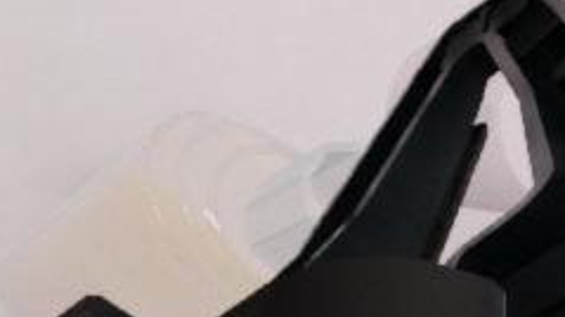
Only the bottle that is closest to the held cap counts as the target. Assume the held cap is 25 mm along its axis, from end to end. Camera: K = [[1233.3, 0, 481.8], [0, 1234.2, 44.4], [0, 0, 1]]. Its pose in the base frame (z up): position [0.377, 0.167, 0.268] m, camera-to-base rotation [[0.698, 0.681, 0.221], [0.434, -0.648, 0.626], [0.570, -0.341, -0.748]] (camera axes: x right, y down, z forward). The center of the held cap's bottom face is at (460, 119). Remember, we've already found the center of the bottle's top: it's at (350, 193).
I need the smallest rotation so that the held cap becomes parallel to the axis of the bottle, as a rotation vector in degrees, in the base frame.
[-15, -9, 0]
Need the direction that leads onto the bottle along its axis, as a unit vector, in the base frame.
[0.00, 0.00, -1.00]
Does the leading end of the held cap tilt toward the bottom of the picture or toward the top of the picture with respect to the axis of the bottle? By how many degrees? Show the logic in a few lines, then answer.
Leading end at (460, 119)
10 mm back along its center line: (506, 119)
If it were straight, that would be at (508, 94)
The difference has a component of 21.6 px toward the bottom of the picture
At about 8.63 px/mm, that's 21.6 / 8.63 = 2.5 mm
Its back end leans asin(2.5 / 10) = 14° that way, so its leading end points toward the top of the picture
So: 14° up
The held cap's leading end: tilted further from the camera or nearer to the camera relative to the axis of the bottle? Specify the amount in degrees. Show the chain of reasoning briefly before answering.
Leading end at (460, 119)
10 mm back along its center line: (506, 119)
If it were straight, that would be at (508, 94)
The difference has a component of 11.0 px nearer to the camera
At about 6.48 px/mm, that's 11.0 / 6.48 = 1.7 mm
Its back end leans asin(1.7 / 10) = 10° that way, so its leading end points further from the camera
So: 10° further
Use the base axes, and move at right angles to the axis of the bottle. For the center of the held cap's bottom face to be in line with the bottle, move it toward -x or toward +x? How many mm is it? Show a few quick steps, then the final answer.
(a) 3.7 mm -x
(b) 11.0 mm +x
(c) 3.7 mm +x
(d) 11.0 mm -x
Move toward the bottom of the picture ≈ 1.9 mm, along [0.91, -0.41, 0.00]
Move further from the camera ≈ 4.7 mm, along [0.41, 0.91, 0.00]
x: 1.9 × 0.91 + 4.7 × 0.41 = 3.7 mm
So: c
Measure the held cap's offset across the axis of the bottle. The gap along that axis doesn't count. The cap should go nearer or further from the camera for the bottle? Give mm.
Further, 4.7 mm.
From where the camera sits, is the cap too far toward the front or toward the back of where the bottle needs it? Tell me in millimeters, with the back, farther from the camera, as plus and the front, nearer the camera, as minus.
-4.7 mm
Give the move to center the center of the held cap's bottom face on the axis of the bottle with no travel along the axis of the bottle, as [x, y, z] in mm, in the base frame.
[3.7, 3.5, 0.0]
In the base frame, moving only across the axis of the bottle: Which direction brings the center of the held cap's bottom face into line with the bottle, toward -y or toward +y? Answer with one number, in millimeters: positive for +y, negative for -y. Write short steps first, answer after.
Move toward the bottom of the picture ≈ 1.9 mm, along [0.91, -0.41, 0.00]
Move further from the camera ≈ 4.7 mm, along [0.41, 0.91, 0.00]
y: 1.9 × -0.41 + 4.7 × 0.91 = 3.5 mm
So: 3.5
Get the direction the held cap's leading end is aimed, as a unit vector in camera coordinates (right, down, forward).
[-0.54, 0.05, 0.84]
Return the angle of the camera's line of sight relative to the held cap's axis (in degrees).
32
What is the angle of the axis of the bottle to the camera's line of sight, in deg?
33
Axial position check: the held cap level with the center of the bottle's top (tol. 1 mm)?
No
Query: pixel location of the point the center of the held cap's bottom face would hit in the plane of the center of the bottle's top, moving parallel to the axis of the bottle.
(320, 194)
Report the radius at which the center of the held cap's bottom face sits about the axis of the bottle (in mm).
5.1
